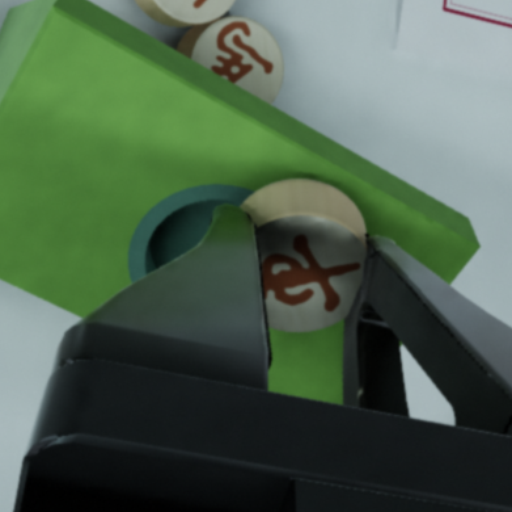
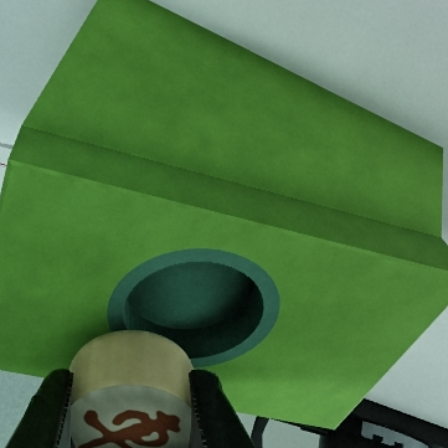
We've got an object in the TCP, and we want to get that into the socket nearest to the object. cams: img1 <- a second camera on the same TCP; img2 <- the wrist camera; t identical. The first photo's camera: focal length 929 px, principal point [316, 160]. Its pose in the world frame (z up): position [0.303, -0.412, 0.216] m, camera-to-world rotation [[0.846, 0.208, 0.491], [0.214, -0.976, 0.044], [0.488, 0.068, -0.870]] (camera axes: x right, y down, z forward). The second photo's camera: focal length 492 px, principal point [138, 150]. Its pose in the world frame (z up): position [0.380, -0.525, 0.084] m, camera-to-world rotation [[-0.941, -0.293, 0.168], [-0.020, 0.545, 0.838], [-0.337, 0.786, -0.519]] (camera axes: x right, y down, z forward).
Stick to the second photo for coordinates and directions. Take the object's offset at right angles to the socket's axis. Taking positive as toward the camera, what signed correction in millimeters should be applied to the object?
+10.9 mm

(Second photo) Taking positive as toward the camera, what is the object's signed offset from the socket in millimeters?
-10.9 mm

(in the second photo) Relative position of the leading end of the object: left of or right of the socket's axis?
left

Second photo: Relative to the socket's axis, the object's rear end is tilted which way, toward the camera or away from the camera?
toward

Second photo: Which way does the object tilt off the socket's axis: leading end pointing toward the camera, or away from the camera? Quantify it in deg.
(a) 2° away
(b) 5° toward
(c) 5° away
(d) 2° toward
c

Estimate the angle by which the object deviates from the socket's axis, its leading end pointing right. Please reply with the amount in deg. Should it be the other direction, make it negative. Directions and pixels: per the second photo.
+1
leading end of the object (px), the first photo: [297, 235]
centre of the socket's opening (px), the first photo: [218, 264]
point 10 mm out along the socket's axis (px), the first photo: [215, 293]
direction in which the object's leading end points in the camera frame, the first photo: [-0.06, -0.49, 0.87]
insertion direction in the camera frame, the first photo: [-0.05, -0.42, 0.91]
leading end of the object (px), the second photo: [131, 372]
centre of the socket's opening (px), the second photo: [193, 313]
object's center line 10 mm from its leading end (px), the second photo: [130, 419]
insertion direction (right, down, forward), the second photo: [-0.02, -0.51, 0.86]
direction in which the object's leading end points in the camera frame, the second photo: [0.01, -0.44, 0.90]
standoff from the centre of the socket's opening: 4.4 mm
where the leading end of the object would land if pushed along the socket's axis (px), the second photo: [131, 353]
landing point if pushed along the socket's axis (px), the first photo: [296, 223]
